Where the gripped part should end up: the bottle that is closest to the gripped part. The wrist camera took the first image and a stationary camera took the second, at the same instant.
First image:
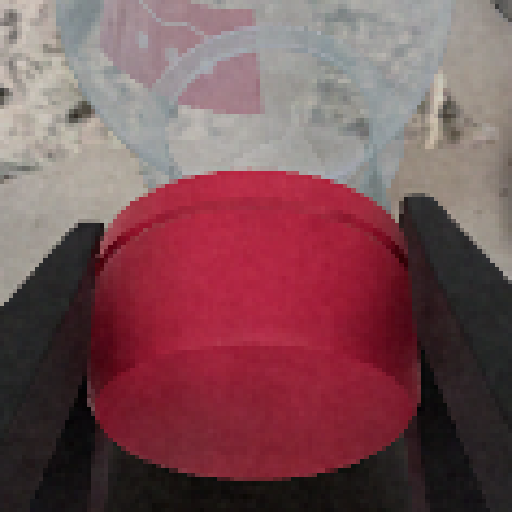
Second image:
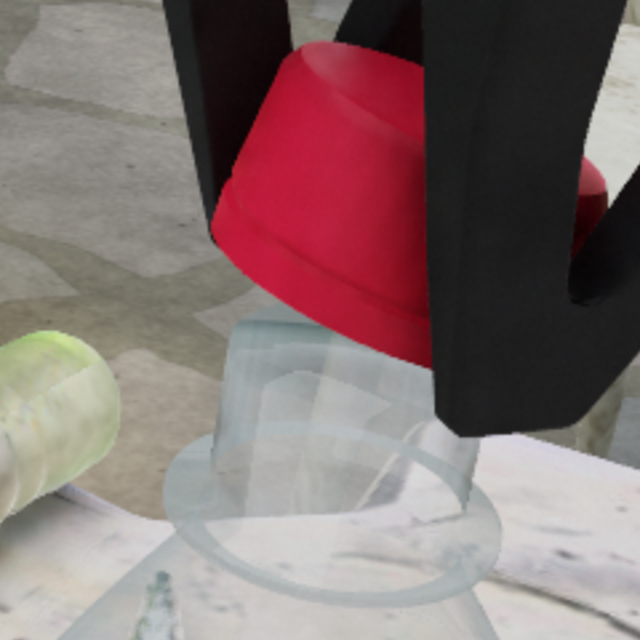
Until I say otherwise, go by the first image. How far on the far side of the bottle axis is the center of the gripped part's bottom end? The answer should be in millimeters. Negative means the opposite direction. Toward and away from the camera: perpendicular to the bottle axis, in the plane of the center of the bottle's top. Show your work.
The first image: leading end at (253, 265), bottle at (279, 229)
The second image: leading end at (372, 291), bottle at (361, 358)
Let g be the gap along the axis, d the offset away from the first image's camera, and s the offset to the right in the first image
s ≈ -3.0 mm
In the first image it looks 3.3 mm out along the axis: 0.63 g + 0.77 d + 0.02 s = 3.3
In the second image it looks 6.2 mm out along the axis: 0.9 g + 0.29 d + 0.32 s = 6.2
Solving: g = 8.9 mm, d = -2.9 mm
Answer: -2.9

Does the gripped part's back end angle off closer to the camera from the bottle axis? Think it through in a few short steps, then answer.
Leading end at (253, 265)
10 mm back along its center line: (253, 349)
If it were straight, that would be at (258, 333)
The difference has a component of 18.7 px farther from the camera
At about 7.25 px/mm, that's 18.7 / 7.25 = 2.6 mm
Its back end leans asin(2.6 / 10) = 15° that way, so its leading end points closer to the camera
Answer: No

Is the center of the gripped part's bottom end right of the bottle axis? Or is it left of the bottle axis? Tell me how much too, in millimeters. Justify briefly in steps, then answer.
Leading end at (253, 265), bottle at (279, 229)
Gap along the axis ≈ 8.9 mm
Pushed straight on, it lands at (250, 211)
Its miss has a component of 27.6 px left
Scale that way ≈ 9.08 px/mm
Offset = 27.6 / 9.08 = 3.0 mm
Answer: 3.0 mm left

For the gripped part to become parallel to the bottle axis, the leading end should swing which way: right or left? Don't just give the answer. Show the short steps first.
Leading end at (253, 265)
10 mm back along its center line: (253, 349)
If it were straight, that would be at (258, 333)
The difference has a component of 6.8 px left
At about 10.37 px/mm, that's 6.8 / 10.37 = 0.7 mm
Its back end leans asin(0.7 / 10) = 4° that way, so its leading end points right
Answer: Left
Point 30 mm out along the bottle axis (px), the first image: (301, 438)
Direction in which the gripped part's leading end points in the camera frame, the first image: [0.01, -0.66, 0.75]
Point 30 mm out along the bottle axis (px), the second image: (419, 57)
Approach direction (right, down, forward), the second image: [-0.16, 0.88, 0.44]
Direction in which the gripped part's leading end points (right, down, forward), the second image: [-0.40, 0.86, 0.32]
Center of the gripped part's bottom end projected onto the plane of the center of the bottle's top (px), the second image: (356, 378)

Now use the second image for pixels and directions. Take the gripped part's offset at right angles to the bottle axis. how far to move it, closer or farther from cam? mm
farther, 4.2 mm

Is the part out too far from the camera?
No
